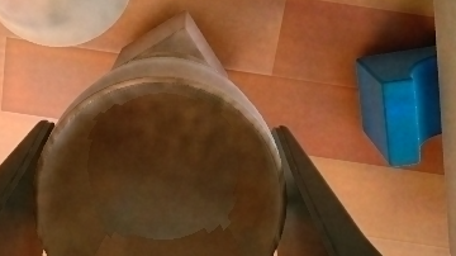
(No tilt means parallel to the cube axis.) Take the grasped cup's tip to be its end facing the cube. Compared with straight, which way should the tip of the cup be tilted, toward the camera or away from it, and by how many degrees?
Toward the camera, 8°

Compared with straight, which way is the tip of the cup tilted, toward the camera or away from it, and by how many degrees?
Away from the camera, 8°

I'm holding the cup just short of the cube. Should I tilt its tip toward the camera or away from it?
Toward the camera.

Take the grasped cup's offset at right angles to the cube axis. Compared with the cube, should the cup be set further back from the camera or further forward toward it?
Further forward

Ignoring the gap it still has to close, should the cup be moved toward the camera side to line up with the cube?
Yes
